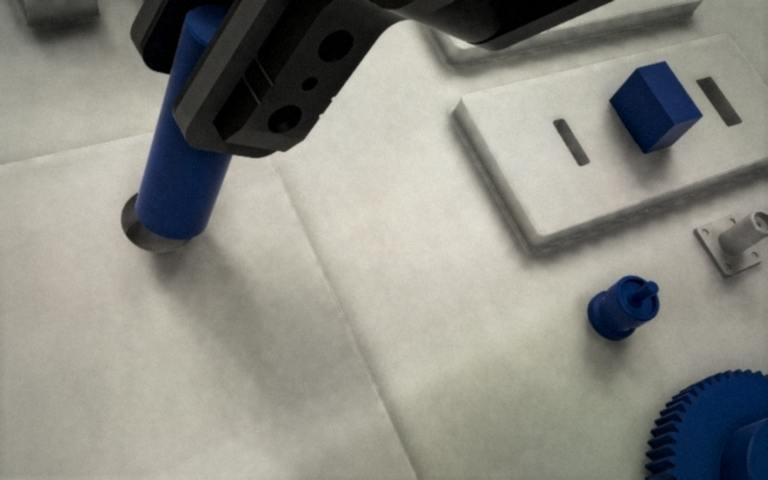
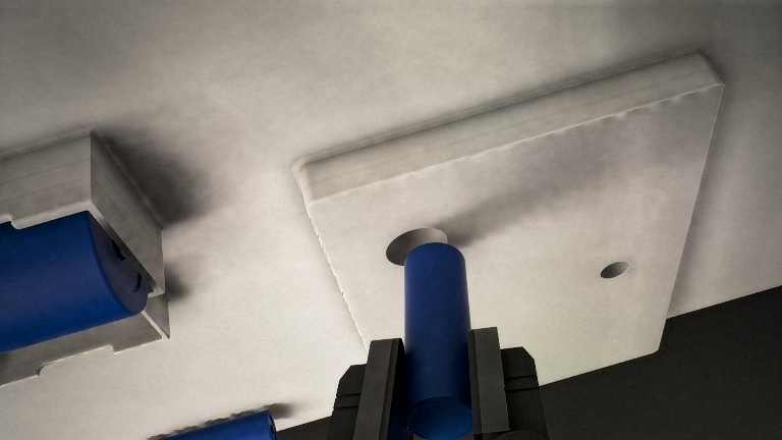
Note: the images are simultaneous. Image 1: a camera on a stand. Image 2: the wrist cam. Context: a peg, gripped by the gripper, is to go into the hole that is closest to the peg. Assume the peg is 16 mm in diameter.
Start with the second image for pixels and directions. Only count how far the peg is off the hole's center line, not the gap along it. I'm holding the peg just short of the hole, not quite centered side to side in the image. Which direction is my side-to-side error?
Rightward.
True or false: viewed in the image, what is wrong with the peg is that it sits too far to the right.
True
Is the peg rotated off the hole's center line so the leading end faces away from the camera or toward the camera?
away
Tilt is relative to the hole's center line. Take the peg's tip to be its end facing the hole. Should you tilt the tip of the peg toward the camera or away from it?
toward
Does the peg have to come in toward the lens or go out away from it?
out
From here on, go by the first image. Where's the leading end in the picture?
x=172, y=214
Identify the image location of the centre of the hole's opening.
x=159, y=219
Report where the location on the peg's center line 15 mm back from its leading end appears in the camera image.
x=187, y=165
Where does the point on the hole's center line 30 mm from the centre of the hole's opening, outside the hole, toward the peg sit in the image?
x=163, y=147
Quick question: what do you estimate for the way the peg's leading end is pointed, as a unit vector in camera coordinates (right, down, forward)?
[-0.39, 0.66, 0.64]
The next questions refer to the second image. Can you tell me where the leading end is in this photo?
x=434, y=263
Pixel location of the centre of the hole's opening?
x=417, y=247
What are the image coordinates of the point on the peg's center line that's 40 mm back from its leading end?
x=440, y=387
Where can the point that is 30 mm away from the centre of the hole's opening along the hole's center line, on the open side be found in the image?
x=446, y=344
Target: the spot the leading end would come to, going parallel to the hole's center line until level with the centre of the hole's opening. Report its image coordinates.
x=427, y=241
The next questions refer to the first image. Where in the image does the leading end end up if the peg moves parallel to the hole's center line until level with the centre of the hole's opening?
x=170, y=229
